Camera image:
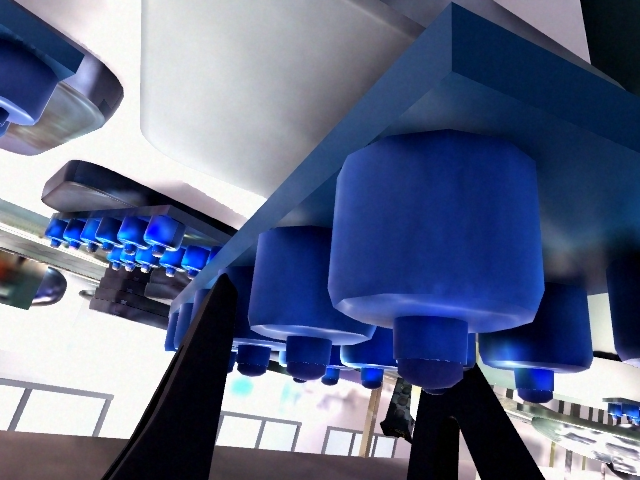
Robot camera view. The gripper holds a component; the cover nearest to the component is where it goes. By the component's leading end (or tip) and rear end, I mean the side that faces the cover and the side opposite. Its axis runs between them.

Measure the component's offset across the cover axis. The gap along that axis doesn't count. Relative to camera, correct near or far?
Far
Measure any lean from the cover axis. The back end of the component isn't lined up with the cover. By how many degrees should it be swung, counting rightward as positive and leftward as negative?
-10°
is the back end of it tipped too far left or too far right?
right
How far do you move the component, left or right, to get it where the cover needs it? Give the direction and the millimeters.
8.7 mm left
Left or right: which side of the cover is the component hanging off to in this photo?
right
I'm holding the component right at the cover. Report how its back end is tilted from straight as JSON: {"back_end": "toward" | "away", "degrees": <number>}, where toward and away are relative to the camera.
{"back_end": "toward", "degrees": 2}
